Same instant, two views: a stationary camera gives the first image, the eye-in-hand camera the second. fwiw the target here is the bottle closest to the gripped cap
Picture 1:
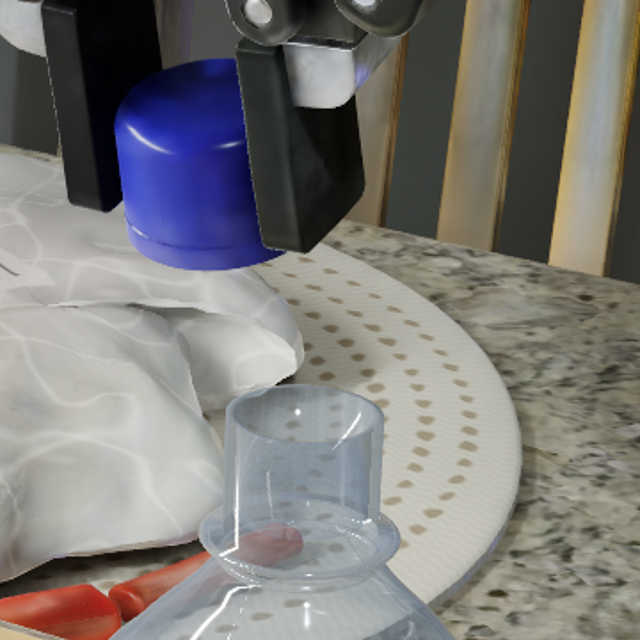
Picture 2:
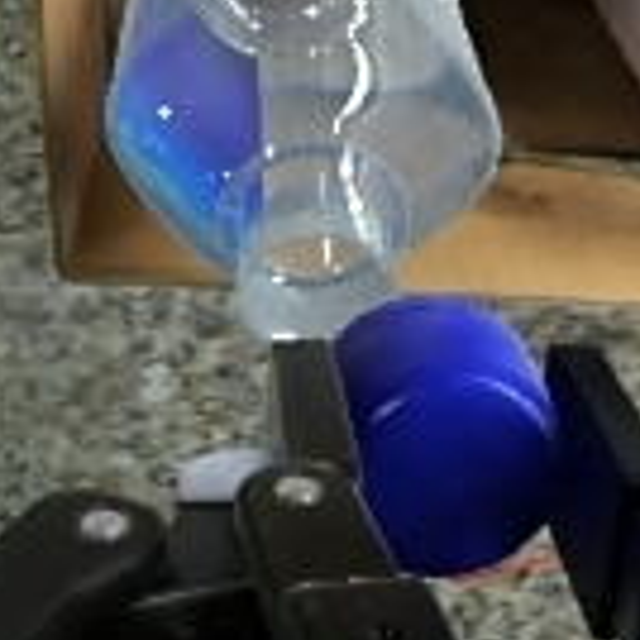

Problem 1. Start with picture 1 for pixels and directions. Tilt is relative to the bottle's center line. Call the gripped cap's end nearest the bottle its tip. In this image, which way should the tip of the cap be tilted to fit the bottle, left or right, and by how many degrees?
Left, 8 degrees
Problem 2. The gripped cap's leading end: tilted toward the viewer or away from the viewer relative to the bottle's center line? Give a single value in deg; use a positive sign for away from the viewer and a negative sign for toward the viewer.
10
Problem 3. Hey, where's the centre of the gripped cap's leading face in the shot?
[224, 221]
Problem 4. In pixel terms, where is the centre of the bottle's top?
[305, 414]
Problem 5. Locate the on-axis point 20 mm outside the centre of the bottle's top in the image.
[310, 297]
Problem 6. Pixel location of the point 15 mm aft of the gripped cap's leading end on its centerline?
[214, 137]
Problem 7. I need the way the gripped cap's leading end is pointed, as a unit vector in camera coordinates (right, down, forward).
[0.10, 0.84, 0.53]
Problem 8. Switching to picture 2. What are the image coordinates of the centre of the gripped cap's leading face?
[422, 400]
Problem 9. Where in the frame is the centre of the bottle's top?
[318, 297]
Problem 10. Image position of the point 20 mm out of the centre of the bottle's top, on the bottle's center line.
[325, 379]
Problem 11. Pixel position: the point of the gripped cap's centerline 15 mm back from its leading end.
[441, 456]
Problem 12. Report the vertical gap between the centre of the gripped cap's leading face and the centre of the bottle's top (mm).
32.1
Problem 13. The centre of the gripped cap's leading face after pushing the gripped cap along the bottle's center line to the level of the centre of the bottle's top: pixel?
[400, 263]
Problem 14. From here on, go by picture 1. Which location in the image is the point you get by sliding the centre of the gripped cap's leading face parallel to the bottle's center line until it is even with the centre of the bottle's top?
[218, 411]
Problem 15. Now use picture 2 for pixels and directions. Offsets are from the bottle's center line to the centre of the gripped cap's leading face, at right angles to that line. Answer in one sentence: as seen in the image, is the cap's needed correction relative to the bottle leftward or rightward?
Its needed correction is leftward.
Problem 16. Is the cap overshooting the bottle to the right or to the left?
right
